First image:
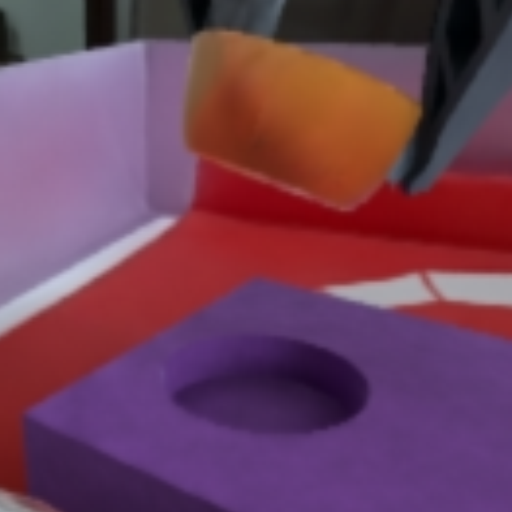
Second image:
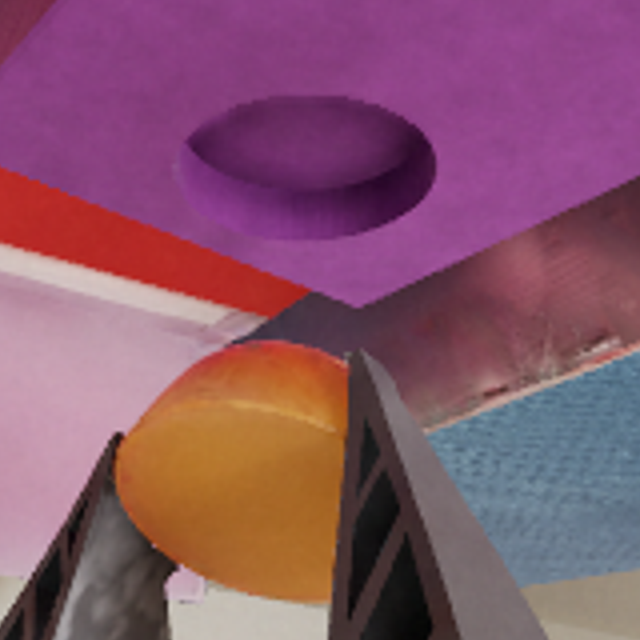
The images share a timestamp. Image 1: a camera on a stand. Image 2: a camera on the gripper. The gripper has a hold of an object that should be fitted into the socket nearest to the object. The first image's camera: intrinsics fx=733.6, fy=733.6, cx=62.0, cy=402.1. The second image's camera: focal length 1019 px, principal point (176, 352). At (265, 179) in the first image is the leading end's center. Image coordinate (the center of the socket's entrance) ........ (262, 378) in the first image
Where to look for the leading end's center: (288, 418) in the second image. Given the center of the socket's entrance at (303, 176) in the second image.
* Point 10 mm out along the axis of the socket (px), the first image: (267, 331)
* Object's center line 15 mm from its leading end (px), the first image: (305, 88)
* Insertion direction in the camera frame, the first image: [0.04, 0.86, 0.51]
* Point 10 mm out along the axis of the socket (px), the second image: (302, 234)
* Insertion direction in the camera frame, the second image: [0.06, -0.92, 0.40]
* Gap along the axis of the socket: 37.4 mm
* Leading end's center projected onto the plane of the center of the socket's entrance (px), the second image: (292, 187)
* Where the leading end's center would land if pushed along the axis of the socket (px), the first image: (245, 374)

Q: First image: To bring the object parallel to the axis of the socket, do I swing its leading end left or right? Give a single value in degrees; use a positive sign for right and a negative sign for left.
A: 18

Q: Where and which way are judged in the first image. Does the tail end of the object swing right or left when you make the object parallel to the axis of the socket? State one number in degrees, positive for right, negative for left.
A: -18

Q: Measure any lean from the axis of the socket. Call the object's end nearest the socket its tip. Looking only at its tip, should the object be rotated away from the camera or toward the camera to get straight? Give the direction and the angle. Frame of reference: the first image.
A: Away from the camera, 17°

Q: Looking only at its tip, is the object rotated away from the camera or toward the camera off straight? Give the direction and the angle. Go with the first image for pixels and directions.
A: Toward the camera, 17°

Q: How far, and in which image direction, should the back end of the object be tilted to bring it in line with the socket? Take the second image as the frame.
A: 11° to the right

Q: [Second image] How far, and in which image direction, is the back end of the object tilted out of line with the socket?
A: 11° to the left
